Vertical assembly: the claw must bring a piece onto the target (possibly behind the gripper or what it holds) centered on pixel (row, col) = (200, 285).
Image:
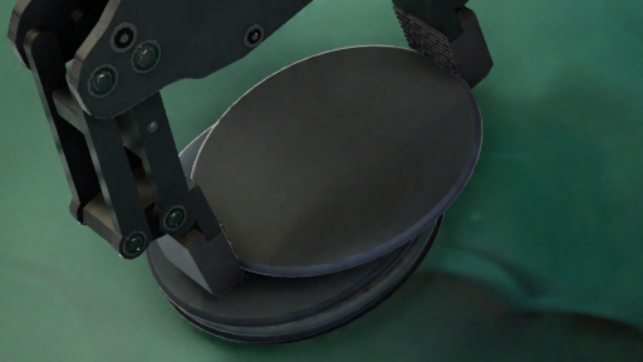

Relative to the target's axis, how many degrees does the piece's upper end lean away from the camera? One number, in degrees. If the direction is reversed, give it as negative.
1
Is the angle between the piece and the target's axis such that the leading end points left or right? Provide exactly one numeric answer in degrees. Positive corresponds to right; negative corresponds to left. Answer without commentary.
0
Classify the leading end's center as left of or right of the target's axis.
right
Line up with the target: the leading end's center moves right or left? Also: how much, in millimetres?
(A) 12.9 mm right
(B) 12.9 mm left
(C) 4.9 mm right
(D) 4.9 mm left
B
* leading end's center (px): (335, 162)
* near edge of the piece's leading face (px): (383, 260)
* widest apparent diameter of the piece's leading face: 306 px
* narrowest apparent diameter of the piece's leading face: 206 px
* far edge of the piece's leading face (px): (291, 72)
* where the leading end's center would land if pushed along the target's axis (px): (341, 175)
